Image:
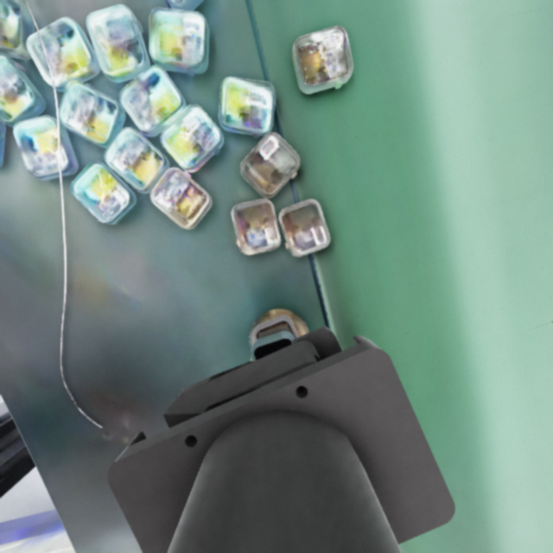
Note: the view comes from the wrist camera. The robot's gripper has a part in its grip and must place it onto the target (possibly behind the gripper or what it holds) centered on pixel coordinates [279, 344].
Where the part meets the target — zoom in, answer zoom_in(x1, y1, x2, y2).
zoom_in(230, 290, 340, 400)
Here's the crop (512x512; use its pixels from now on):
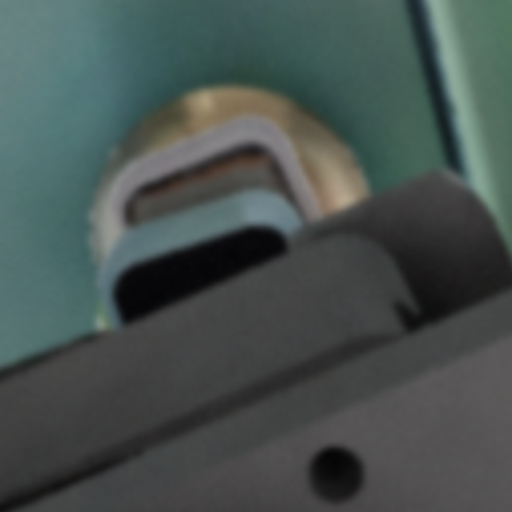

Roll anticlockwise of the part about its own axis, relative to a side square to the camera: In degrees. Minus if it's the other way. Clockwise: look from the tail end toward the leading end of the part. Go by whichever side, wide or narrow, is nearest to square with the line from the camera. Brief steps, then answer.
Across its leading end, its midline runs from (129, 345) to (321, 283)
Square to the camera, that would run from (124, 322) to (326, 306)
So it's rolled about 14° anticlockwise
=> +14

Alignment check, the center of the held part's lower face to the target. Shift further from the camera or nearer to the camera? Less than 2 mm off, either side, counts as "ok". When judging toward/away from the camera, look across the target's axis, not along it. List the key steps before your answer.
Leading end at (225, 314), target at (230, 254)
Gap along the axis ≈ 9.2 mm
Pushed straight on, it lands at (224, 288)
Its miss has a component of 33.5 px further from the camera
Scale that way ≈ 4.97 px/mm
Offset = 33.5 / 4.97 = 6.7 mm
=> nearer

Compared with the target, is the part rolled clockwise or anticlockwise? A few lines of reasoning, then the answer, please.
Across its leading end, its midline runs from (129, 345) to (321, 283)
Matched to the target, that would run from (133, 353) to (318, 274)
So it's rolled about 6° clockwise
=> clockwise

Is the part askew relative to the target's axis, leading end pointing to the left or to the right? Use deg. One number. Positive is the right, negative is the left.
-1

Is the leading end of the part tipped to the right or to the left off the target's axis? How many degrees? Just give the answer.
left, 1°
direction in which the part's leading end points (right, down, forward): [-0.03, -0.15, 0.99]
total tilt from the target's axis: 2°
